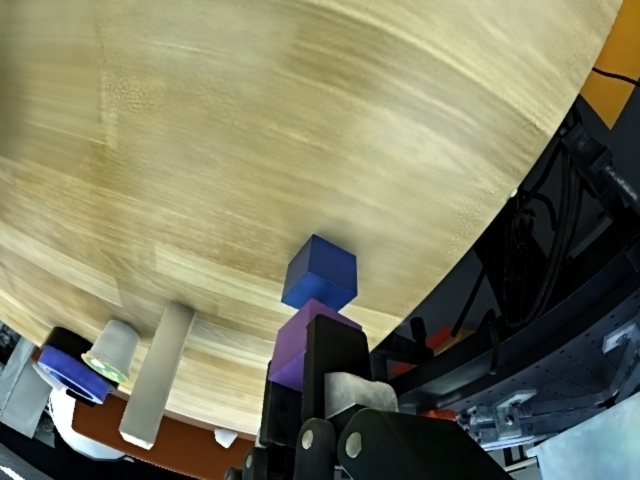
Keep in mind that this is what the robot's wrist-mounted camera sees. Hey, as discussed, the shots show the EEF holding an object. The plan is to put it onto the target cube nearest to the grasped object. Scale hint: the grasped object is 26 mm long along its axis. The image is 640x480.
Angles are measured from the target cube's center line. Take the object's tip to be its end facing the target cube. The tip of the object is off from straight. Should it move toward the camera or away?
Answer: toward
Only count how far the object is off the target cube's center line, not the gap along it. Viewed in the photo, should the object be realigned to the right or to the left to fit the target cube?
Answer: Left
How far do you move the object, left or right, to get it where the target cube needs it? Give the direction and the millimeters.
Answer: 2 mm left
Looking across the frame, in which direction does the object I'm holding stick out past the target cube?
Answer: To the right.
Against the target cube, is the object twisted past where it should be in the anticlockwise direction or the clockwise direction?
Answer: clockwise
